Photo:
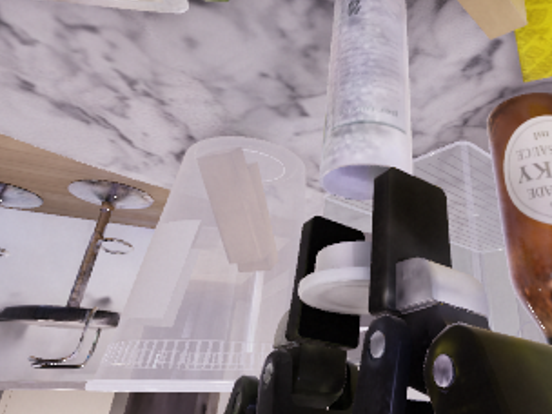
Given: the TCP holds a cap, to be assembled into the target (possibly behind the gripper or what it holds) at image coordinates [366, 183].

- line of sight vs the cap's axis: 70 degrees
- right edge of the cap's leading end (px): (411, 260)

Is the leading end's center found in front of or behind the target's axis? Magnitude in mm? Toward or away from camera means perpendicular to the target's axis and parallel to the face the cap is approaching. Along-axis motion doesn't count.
in front, 0.6 mm

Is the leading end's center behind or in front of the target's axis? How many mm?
in front, 0.6 mm
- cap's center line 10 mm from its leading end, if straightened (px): (363, 296)
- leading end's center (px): (364, 259)
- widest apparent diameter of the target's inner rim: 88 px
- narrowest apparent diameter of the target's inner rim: 35 px

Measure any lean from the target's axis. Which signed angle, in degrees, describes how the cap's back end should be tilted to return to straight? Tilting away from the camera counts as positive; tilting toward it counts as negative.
+6°

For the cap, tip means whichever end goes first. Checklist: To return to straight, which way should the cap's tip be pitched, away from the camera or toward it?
The tip should be pitched 6° toward the camera.
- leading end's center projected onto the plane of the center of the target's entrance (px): (366, 182)
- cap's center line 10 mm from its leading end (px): (363, 295)
